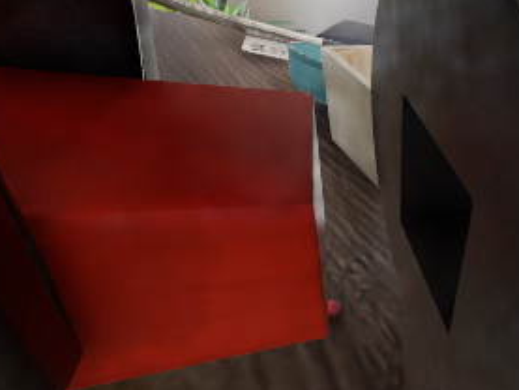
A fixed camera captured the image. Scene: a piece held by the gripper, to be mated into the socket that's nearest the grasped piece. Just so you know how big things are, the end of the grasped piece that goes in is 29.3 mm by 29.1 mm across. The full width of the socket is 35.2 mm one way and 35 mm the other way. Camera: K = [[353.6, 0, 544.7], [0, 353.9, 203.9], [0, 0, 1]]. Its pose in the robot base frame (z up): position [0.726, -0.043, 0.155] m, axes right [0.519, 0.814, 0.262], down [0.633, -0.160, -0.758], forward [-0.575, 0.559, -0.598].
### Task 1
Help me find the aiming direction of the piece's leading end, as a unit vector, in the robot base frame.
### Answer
[0.12, 0.99, -0.03]

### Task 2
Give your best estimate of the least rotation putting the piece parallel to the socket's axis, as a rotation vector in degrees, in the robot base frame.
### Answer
[2, 0, 7]

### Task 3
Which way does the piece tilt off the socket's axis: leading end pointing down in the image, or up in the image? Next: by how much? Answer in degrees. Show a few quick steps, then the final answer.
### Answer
Leading end at (321, 213)
20 mm back along its center line: (148, 223)
If it were straight, that would be at (147, 239)
The difference has a component of 15.8 px up in the image
At about 7.45 px/mm, that's 15.8 / 7.45 = 2.1 mm
Its rear end leans asin(2.1 / 20) = 6° that way, so its leading end points down in the image
Final answer: down, 6 deg

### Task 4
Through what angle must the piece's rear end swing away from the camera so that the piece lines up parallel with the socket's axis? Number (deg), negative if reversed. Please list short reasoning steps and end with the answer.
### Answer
If it were straight, the piece would be seen about 88° from end-on
It's seen about 92° from end-on
Its rear end leans 92 - 88 = 4° away from the camera, so its leading end points towards the camera
Final answer: -4

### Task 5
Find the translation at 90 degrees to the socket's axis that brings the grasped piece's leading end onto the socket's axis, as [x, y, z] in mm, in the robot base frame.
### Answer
[0.3, 0.0, -4.0]

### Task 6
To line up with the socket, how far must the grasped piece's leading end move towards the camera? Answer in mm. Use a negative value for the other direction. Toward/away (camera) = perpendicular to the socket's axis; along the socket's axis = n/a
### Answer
-2.5

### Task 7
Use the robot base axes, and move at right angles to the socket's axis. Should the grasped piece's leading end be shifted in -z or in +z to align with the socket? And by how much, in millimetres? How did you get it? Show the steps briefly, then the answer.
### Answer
Move down in the image ≈ 3.2 mm, along [0.68, 0.00, -0.73]
Move away from the camera ≈ 2.5 mm, along [-0.73, 0.00, -0.68]
z: 3.2 × -0.73 + 2.5 × -0.68 = -4.0 mm
Final answer: -z, 4.0 mm
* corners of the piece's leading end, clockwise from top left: (313, 89), (325, 217), (329, 338), (314, 203)
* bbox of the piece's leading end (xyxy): [313, 89, 329, 338]
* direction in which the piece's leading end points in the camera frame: [0.86, -0.06, 0.51]
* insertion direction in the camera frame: [0.81, -0.16, 0.56]
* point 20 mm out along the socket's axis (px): (306, 235)
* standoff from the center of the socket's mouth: 17.3 mm
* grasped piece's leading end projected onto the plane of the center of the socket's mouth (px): (426, 197)
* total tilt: 7 deg
